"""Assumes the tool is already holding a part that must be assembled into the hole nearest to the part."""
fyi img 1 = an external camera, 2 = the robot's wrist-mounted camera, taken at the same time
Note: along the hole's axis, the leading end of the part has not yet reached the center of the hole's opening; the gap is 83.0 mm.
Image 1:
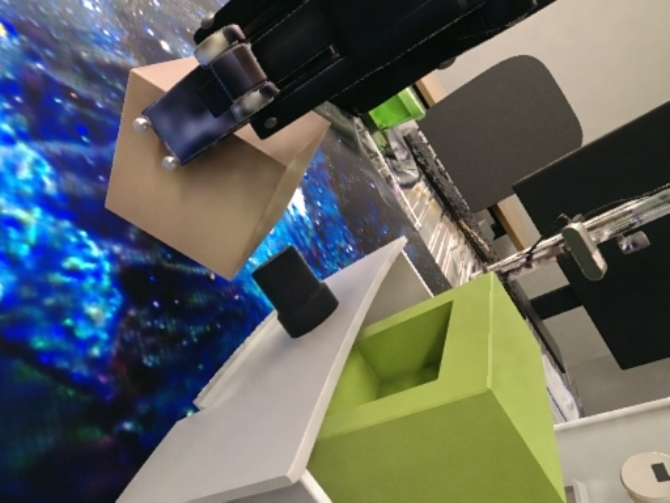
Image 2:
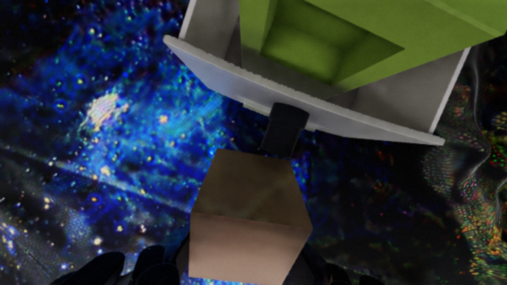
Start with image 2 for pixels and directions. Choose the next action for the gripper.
Tilt the part's back end 6° left and 24° towards the camera, pivoting on its leading end. Turn it 3° counterclockwise, as seen from its back end. Move the part 3 mm right. Then guide it straight in.
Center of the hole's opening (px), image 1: (385, 357)
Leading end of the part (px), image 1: (283, 199)
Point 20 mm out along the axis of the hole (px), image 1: (360, 321)
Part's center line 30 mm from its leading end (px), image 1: (222, 162)
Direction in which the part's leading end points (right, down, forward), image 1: [0.85, 0.52, 0.06]
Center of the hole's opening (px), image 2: (311, 52)
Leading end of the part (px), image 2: (254, 178)
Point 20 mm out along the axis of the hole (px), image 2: (298, 84)
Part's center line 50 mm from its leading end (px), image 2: (241, 229)
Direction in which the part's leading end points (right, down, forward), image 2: [0.20, -0.87, -0.45]
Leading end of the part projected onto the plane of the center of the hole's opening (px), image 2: (306, 50)
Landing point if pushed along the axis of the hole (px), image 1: (387, 353)
